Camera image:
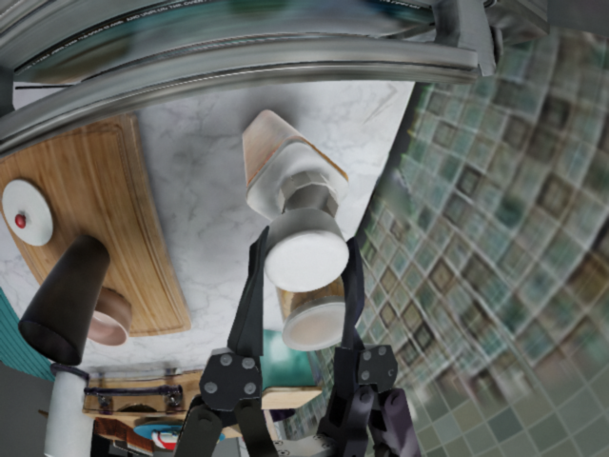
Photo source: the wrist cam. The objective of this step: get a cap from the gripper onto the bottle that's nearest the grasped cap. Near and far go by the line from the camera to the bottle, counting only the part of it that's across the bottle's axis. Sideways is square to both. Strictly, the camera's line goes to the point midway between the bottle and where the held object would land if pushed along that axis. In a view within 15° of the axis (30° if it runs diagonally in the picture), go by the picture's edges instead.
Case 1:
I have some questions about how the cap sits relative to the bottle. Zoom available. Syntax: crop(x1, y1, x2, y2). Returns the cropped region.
crop(240, 140, 390, 290)
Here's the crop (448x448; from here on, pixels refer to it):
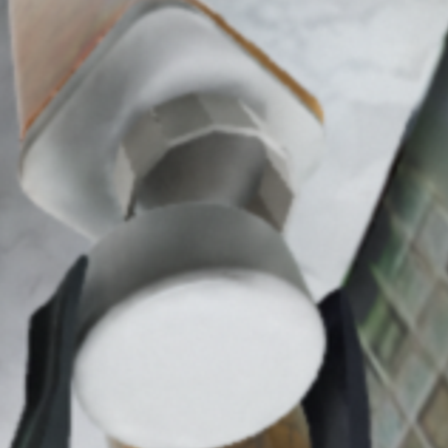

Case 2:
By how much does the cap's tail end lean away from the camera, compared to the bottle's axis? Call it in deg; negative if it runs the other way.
2

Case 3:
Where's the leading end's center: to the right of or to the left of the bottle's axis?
left

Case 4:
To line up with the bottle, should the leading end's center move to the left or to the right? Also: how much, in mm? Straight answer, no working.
13 mm right
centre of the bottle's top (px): (215, 207)
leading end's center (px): (181, 296)
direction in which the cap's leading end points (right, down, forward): [-0.19, -0.61, 0.77]
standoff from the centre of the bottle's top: 23 mm
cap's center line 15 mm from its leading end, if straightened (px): (202, 350)
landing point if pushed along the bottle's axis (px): (155, 230)
